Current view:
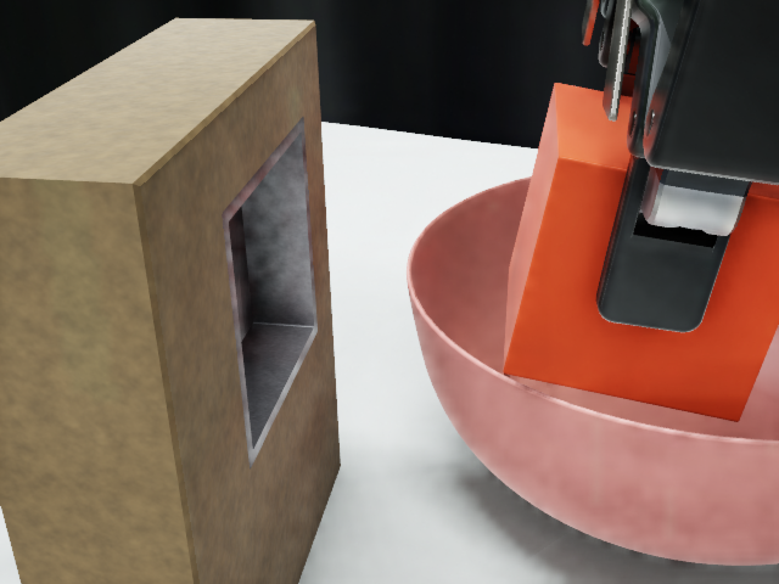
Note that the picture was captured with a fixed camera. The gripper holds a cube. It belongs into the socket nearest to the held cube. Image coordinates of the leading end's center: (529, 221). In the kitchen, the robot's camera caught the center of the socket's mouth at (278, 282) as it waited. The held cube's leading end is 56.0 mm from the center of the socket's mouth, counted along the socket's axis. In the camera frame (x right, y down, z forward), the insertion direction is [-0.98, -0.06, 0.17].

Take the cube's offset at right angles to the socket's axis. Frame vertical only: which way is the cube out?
Toward the top
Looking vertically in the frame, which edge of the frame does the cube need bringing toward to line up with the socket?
The bottom edge
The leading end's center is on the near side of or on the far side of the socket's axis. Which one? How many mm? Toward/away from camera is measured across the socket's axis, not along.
far side, 17.1 mm
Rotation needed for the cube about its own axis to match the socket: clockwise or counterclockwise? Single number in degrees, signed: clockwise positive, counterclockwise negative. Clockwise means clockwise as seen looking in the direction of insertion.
0
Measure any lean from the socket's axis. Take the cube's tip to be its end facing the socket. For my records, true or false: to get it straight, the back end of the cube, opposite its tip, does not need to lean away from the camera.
True
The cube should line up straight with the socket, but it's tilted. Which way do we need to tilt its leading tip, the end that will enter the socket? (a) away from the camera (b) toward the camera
a
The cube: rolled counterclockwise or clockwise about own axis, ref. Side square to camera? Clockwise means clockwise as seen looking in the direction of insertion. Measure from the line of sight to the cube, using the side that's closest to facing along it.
counterclockwise
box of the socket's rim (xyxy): [228, 131, 314, 450]
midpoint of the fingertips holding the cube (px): (630, 275)
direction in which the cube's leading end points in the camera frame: [-0.98, -0.20, 0.04]
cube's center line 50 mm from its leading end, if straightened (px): (749, 232)
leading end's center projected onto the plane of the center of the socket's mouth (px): (301, 209)
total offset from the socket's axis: 24.7 mm
